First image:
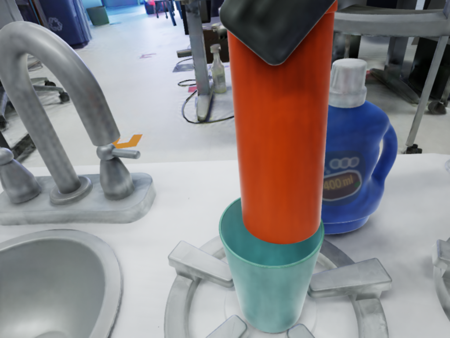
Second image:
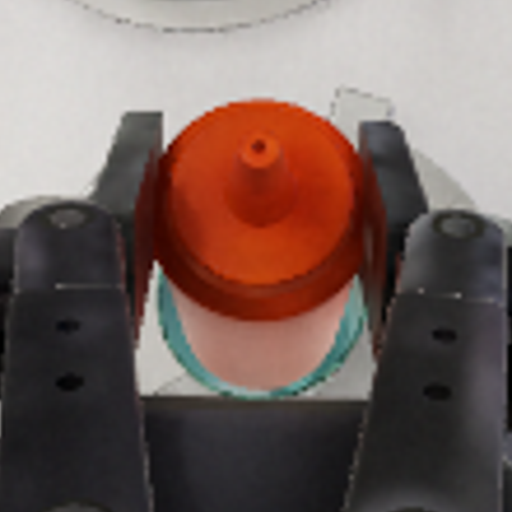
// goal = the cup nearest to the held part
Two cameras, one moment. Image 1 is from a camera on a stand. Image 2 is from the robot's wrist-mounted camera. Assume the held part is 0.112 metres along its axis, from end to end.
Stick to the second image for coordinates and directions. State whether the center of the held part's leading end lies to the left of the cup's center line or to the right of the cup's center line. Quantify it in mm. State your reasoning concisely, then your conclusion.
Lower end at [260, 310], cup at [261, 291]
Gap along the axis ≈ 3.5 mm
Pushed straight in, it lands at [262, 312]
Its miss has a component of 1.4 px to the right
Scale that way ≈ 4.41 px/mm
Offset = 1.4 / 4.41 = 0.3 mm
Final answer: Right, 0.3 mm
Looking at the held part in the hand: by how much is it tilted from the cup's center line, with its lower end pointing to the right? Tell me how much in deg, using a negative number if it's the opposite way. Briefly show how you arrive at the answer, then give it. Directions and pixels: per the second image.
Lower end at [260, 310]
50 mm back along its center line: [260, 258]
If it were straight, that would be at [233, 266]
The difference has a component of 26.7 px to the right
At about 5.49 px/mm, that's 26.7 / 5.49 = 4.9 mm
Its back end leans asin(4.9 / 50) = 6° that way, so its lower end points to the left
Final answer: -6
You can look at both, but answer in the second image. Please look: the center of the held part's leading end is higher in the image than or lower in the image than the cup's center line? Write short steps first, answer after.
Lower end at [260, 310], cup at [261, 291]
Gap along the axis ≈ 3.5 mm
Pushed straight in, it lands at [262, 312]
Its miss has a component of 21.2 px toward the bottom of the picture
Scale that way ≈ 4.44 px/mm
Offset = 21.2 / 4.44 = 4.8 mm
Final answer: Lower
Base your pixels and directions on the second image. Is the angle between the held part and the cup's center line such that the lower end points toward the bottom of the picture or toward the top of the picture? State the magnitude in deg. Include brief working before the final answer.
Lower end at [260, 310]
50 mm back along its center line: [260, 258]
If it were straight, that would be at [233, 266]
The difference has a component of 7.4 px toward the top of the picture
At about 5.47 px/mm, that's 7.4 / 5.47 = 1.4 mm
Its back end leans asin(1.4 / 50) = 2° that way, so its lower end points toward the bottom of the picture
Final answer: Down, 2 degrees
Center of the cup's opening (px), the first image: [270, 223]
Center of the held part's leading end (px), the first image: [280, 218]
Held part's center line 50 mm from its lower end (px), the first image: [279, 114]
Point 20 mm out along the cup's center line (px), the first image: [270, 190]
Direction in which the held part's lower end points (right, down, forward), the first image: [0.10, 0.87, 0.49]
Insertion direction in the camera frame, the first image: [0.09, 0.82, 0.57]
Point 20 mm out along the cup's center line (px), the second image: [251, 274]
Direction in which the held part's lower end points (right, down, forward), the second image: [-0.01, 0.37, 0.93]
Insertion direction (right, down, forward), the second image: [0.08, 0.34, 0.94]
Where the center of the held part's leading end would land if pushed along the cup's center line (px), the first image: [280, 223]
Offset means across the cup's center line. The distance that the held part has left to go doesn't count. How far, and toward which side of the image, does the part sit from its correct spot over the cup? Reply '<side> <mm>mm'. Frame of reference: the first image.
right 4.8mm
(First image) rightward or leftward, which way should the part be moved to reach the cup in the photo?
leftward
